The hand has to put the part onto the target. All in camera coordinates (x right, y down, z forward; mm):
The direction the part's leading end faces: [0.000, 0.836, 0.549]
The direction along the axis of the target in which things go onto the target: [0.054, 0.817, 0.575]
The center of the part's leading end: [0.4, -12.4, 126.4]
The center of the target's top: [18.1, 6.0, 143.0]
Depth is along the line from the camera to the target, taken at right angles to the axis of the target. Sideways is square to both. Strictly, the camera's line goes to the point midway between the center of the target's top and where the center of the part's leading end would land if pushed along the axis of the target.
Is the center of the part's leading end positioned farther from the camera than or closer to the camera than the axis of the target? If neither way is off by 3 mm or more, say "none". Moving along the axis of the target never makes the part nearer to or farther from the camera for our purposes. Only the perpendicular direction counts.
closer

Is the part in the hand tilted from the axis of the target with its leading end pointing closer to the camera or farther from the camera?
closer

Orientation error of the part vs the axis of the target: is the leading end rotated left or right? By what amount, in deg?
3° left

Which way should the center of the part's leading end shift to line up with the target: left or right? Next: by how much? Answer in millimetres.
16.2 mm right
